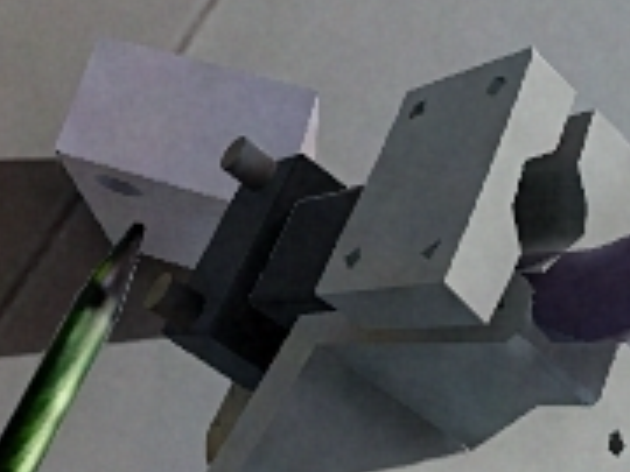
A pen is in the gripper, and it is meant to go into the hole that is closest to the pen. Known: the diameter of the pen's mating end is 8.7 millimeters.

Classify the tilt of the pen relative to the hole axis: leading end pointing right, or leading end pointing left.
Right
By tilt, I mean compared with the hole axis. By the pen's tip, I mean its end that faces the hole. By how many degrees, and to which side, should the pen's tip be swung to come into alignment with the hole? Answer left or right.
7 degrees, left
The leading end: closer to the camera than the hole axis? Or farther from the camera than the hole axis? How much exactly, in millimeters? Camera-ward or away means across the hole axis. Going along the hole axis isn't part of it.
Hard to tell from this view: somewhere between 11.0 mm closer and 2.0 mm farther. A closer look or another angle would help.
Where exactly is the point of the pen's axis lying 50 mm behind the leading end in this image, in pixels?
(30, 432)
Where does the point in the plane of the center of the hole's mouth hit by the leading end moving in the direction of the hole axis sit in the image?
(151, 194)
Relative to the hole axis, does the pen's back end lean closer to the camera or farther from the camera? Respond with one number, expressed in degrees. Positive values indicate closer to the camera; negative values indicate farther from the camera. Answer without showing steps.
9
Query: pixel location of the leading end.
(141, 221)
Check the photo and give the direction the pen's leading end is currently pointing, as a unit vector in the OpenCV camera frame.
[0.45, -0.78, 0.44]
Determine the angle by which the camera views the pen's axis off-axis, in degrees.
68°
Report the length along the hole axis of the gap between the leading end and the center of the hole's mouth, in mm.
6.4 mm
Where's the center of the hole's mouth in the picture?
(118, 186)
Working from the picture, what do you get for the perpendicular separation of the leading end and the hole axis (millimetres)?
8.0 mm
